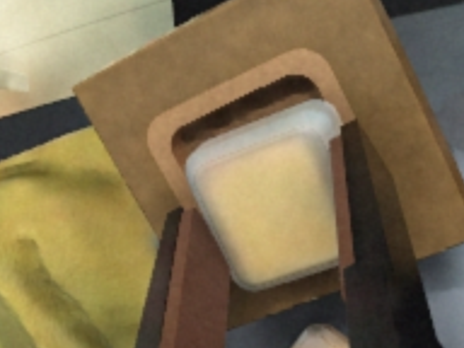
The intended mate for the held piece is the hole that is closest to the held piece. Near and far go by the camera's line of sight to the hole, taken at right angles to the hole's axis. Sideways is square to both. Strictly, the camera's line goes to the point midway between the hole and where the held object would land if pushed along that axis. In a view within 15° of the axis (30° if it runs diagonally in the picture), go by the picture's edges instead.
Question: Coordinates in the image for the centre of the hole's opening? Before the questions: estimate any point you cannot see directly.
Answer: (270, 174)
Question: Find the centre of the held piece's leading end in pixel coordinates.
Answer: (288, 190)
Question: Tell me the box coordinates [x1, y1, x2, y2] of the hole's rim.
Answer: [161, 66, 381, 270]
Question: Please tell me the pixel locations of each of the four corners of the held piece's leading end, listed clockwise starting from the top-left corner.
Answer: (189, 145), (330, 91), (387, 235), (250, 279)
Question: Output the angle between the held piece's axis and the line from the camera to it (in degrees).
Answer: 21 degrees
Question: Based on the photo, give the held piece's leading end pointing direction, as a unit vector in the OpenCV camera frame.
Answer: [0.16, -0.35, 0.92]
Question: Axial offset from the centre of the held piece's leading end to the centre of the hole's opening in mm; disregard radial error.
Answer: 5 mm
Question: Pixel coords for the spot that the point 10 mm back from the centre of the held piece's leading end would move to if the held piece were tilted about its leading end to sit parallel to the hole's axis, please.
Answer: (280, 208)
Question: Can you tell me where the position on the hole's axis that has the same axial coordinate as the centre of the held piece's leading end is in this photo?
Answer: (266, 183)
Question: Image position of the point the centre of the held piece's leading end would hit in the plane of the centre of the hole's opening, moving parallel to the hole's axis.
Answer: (291, 181)
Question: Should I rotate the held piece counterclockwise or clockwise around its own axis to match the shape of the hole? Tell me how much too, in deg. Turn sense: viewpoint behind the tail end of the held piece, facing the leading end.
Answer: counterclockwise, 4 degrees
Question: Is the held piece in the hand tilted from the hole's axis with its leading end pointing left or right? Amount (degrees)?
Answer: right, 2 degrees
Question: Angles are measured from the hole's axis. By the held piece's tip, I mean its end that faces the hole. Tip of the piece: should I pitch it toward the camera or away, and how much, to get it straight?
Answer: Toward, 4°
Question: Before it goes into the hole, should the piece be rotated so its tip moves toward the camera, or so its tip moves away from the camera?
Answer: It should be rotated so its tip moves toward the camera.
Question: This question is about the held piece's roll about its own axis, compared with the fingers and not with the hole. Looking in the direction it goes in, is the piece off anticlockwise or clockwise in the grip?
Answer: clockwise
